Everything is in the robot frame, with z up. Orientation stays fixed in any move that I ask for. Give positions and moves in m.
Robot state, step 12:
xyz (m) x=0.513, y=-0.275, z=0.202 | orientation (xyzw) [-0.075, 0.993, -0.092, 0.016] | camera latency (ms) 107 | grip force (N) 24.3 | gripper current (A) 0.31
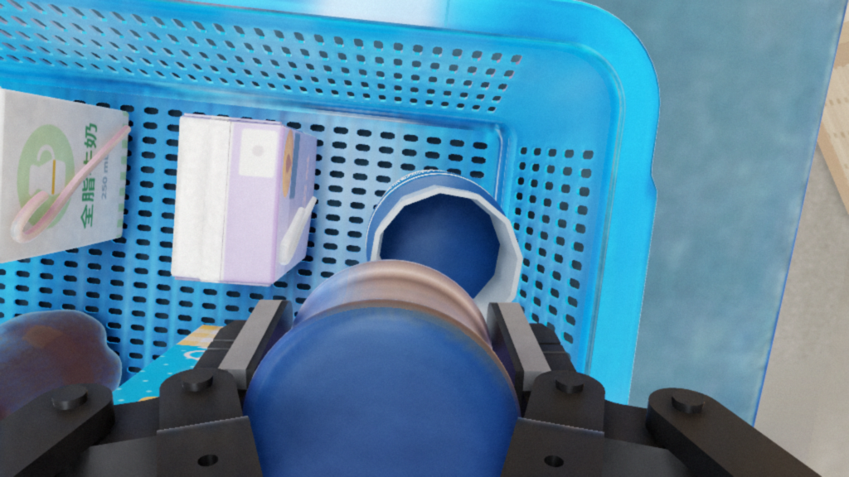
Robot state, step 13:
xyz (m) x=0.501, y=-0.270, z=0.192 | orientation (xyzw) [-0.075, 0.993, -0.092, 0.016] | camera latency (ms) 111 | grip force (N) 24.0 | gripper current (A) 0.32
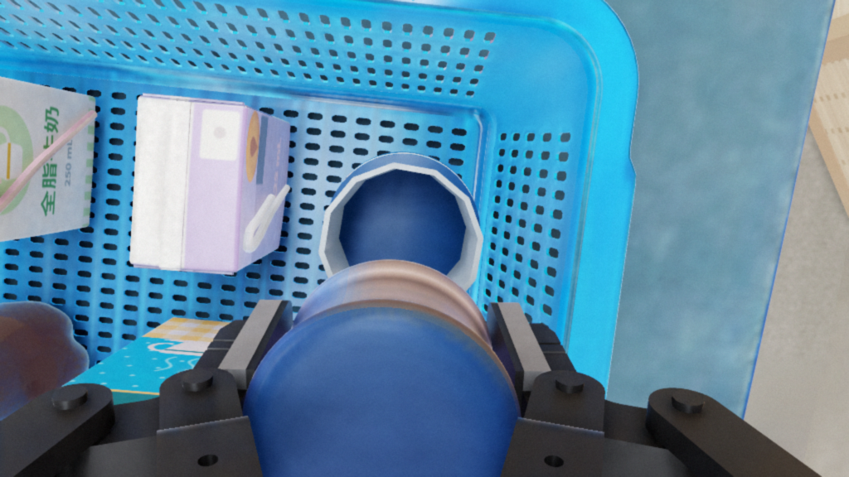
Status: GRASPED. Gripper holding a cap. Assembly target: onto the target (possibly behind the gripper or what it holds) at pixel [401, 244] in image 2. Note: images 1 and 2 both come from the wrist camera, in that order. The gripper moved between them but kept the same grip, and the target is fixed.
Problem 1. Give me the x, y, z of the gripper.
x=0.501, y=-0.270, z=0.192
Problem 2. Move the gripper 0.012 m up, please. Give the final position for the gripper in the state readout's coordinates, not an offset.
x=0.501, y=-0.270, z=0.204
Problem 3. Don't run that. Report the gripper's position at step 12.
x=0.513, y=-0.275, z=0.202
